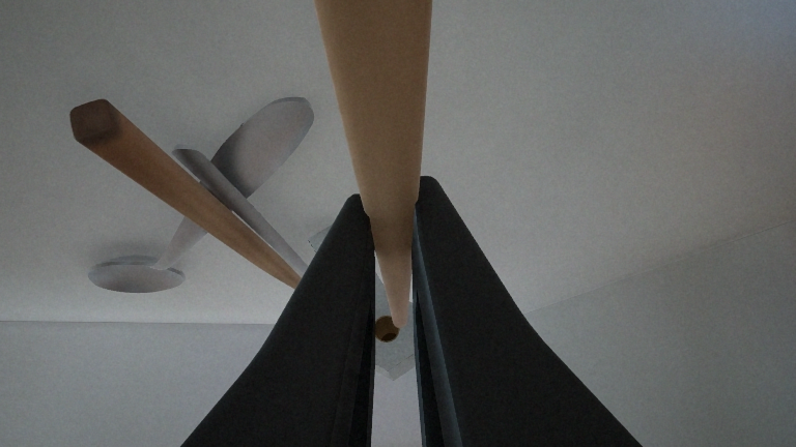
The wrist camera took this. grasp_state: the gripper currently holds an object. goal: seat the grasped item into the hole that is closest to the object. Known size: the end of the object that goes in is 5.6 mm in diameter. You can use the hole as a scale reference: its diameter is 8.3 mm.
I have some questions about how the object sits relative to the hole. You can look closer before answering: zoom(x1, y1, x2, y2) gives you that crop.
zoom(340, 260, 450, 370)
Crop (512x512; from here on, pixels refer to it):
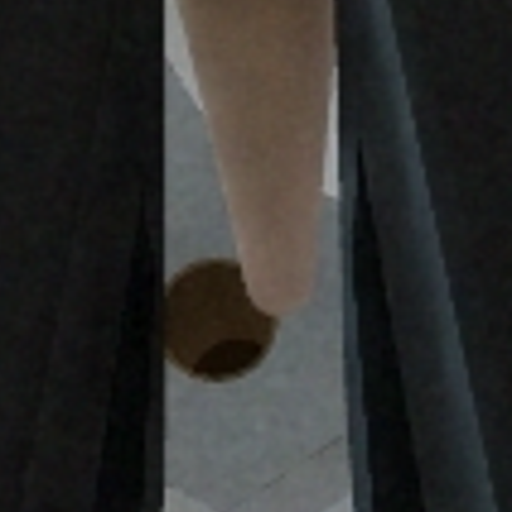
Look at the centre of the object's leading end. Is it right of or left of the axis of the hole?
Right
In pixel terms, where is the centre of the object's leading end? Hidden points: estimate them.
(280, 284)
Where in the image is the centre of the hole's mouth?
(216, 319)
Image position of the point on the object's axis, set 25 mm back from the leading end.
(274, 211)
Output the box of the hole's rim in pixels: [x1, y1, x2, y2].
[160, 264, 272, 375]
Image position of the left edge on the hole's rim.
(159, 319)
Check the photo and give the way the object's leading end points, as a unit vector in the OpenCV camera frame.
[0.02, 0.35, 0.94]
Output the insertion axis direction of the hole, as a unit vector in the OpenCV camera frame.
[0.02, 0.35, 0.94]
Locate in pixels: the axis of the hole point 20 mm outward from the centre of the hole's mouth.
(202, 274)
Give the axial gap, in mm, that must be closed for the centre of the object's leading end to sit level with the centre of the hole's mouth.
Can't tell exactly from nearly end-on: about 6 to 25 mm. A side view would settle it.
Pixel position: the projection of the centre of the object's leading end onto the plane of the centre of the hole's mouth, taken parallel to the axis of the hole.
(284, 318)
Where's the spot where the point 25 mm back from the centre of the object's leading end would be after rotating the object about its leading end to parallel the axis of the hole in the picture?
(271, 213)
